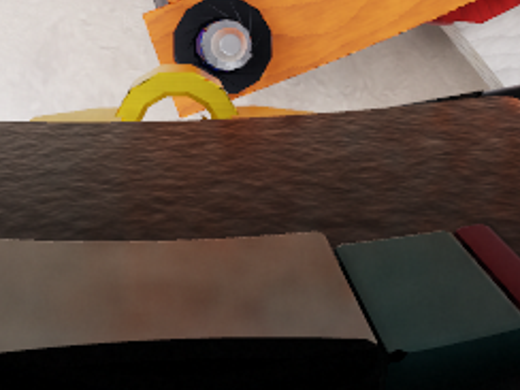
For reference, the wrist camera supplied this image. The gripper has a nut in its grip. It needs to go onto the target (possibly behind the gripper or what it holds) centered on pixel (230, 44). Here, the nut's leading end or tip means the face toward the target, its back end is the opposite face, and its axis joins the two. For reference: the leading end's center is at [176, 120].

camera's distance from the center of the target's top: 15.2 cm
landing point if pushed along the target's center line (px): [177, 110]
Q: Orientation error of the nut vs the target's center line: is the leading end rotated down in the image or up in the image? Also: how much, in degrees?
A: Can't tell exactly from this view: somewhere between 37° up and 33° down. I'd look again from closer, or from another side.
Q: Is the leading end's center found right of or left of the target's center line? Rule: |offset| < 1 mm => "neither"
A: left
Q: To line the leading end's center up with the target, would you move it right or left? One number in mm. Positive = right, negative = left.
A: 11.8
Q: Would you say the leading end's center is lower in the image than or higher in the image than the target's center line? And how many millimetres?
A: lower, 14.9 mm
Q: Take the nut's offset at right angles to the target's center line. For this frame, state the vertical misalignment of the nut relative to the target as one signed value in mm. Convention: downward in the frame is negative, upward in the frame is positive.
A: -14.9 mm
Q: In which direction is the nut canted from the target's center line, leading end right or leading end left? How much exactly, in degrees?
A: Unclear from this view: probably between 59° left and 11° right. I'd look again from closer, or from another side.
